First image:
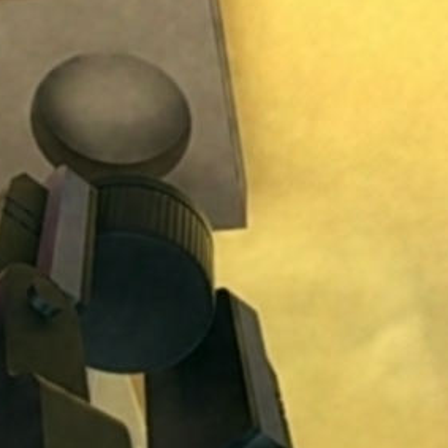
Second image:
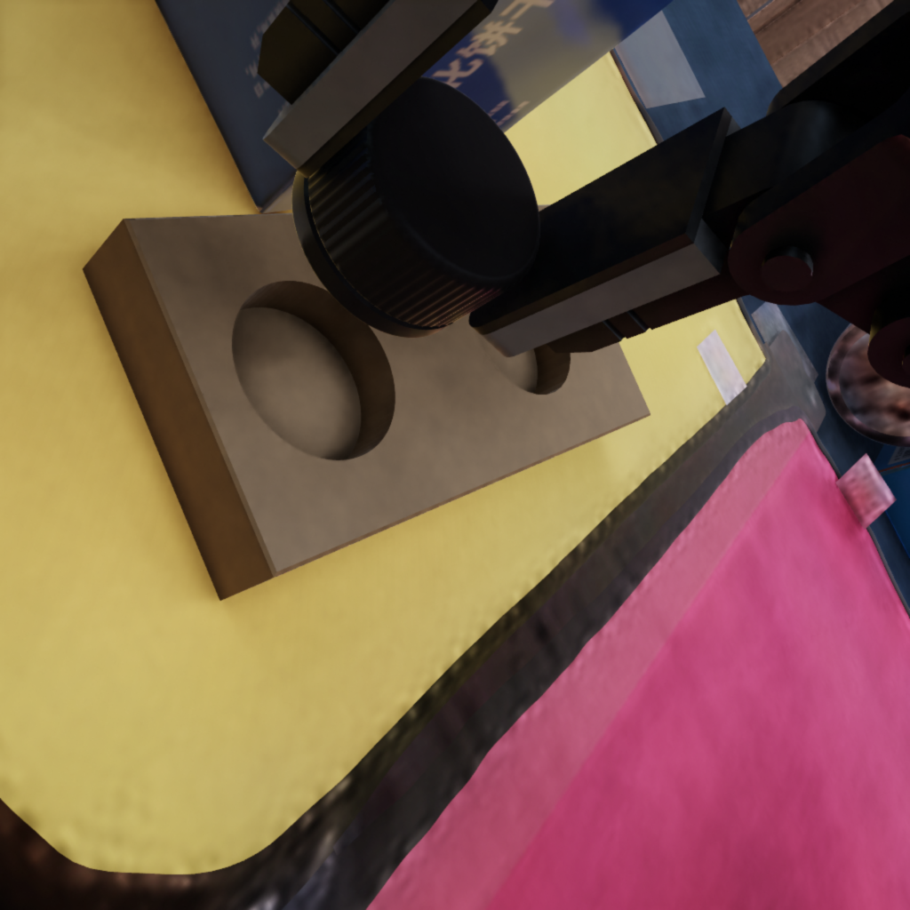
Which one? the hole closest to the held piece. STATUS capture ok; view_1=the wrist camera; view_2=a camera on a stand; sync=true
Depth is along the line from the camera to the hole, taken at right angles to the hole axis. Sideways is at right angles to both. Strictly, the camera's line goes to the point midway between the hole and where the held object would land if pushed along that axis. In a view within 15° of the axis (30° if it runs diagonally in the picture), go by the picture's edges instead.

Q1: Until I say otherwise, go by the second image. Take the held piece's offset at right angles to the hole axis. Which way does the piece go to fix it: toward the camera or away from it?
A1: Away from the camera, 2.0 mm.
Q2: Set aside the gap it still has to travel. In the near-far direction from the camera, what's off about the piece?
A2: It's too near the camera.
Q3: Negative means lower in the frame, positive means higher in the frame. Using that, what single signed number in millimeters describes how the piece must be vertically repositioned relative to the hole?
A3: -9.8 mm
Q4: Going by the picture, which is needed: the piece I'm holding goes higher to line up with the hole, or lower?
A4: lower
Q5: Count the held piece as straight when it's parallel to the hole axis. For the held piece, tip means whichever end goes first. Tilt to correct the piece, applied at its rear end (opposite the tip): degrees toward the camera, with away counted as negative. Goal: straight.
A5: -3°
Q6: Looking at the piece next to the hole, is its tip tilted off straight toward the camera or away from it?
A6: Its tip is tilted off away from the camera.
